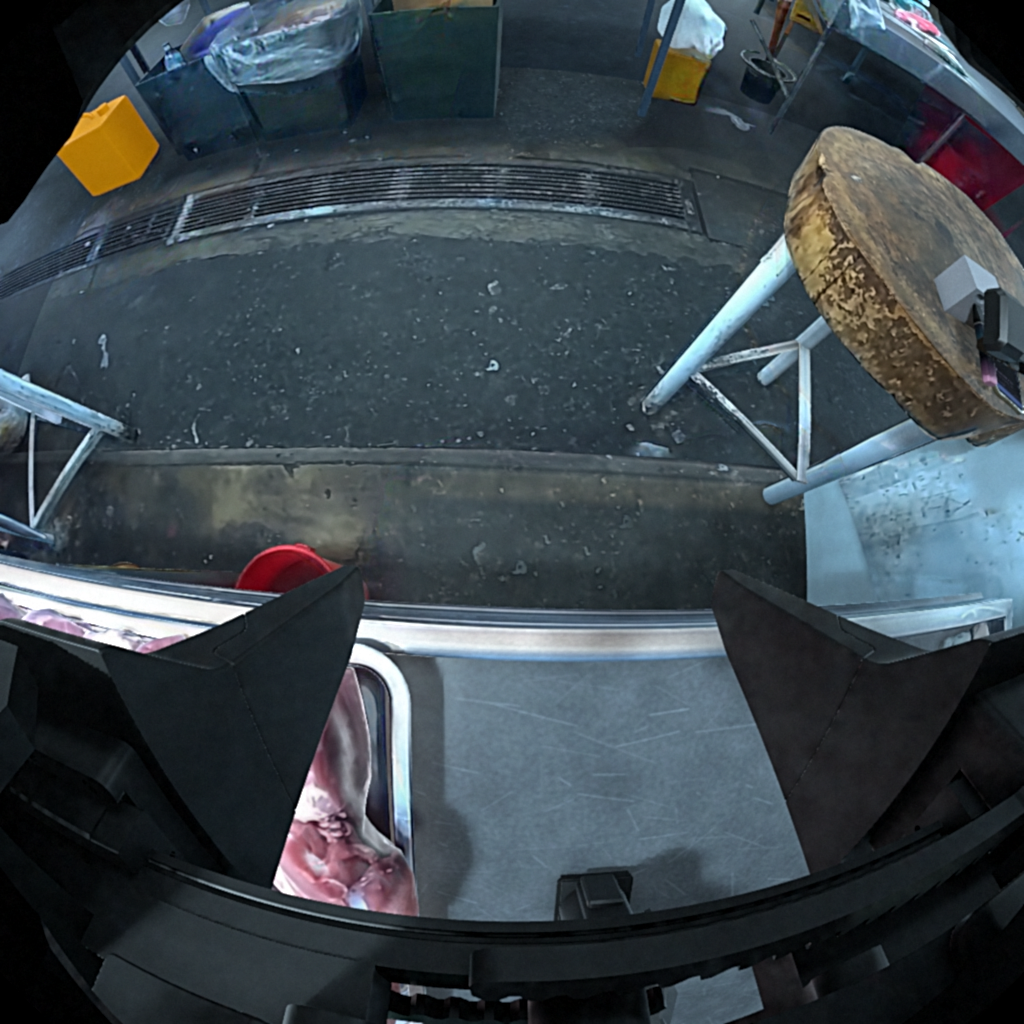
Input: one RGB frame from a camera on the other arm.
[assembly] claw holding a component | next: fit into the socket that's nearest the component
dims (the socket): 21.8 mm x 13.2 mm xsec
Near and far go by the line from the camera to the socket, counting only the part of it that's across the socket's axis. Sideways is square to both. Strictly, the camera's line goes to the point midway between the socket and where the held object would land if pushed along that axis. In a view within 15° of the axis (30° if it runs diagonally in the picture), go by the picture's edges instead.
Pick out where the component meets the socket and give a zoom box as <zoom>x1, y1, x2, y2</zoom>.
<zoom>924, 280, 1024, 380</zoom>
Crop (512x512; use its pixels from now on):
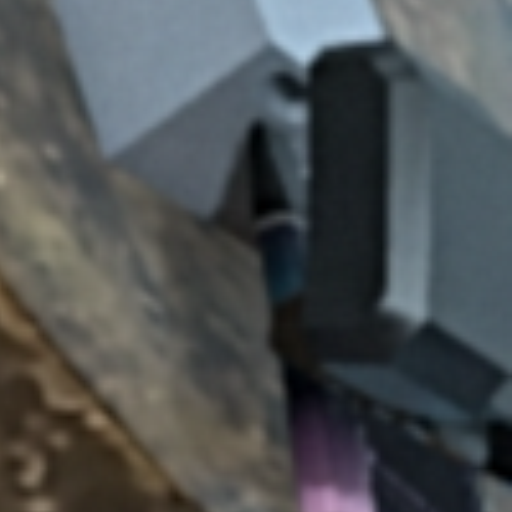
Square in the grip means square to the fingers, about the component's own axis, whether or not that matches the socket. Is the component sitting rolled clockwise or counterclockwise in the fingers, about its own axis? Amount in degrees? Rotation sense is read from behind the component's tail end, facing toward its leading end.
1° clockwise
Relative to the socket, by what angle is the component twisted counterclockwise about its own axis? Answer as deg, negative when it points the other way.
0
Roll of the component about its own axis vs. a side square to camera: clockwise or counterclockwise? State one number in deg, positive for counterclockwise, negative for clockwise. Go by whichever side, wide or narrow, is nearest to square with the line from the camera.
+31
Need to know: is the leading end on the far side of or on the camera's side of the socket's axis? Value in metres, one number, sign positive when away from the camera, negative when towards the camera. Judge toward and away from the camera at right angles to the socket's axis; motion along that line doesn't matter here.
+0.010
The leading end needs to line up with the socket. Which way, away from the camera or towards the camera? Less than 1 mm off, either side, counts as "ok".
Towards
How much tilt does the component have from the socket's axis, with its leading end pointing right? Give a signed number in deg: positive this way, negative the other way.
+6
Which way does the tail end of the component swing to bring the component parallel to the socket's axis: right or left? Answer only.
Right
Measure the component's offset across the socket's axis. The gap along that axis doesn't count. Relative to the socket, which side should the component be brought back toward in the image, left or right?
Right
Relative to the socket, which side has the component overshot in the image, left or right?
Left
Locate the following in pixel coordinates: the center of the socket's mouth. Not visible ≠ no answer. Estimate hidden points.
(288, 97)
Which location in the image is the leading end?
(268, 130)
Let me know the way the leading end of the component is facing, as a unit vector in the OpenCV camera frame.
[0.12, -0.99, 0.04]
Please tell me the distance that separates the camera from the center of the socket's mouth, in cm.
65.5 cm
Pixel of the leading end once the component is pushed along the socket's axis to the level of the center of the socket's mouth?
(267, 127)
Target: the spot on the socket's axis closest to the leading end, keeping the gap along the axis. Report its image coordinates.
(289, 100)
